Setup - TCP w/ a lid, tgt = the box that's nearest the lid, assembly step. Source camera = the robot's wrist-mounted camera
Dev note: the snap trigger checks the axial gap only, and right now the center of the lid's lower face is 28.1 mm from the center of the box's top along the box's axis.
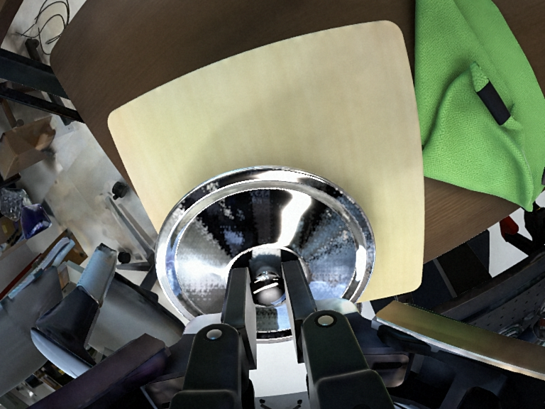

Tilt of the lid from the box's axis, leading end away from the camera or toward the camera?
Away
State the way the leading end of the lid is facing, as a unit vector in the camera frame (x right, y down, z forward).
[-0.07, -0.42, 0.91]
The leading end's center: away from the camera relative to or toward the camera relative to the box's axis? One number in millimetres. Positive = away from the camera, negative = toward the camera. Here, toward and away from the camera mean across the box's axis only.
15.4
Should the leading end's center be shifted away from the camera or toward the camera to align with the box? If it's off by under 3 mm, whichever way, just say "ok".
Toward
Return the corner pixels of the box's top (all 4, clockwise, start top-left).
(102, 115), (399, 17), (421, 290), (208, 320)
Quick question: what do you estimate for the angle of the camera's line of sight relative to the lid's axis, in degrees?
40
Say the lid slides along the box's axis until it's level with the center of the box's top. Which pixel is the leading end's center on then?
(273, 237)
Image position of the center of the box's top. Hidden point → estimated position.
(277, 212)
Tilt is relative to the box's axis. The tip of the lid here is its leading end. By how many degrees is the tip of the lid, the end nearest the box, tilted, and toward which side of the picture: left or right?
10° to the left
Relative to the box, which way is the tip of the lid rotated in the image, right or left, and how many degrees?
Left, 10 degrees
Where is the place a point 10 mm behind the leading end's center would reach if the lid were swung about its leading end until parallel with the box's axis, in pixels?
(263, 290)
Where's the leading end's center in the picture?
(266, 274)
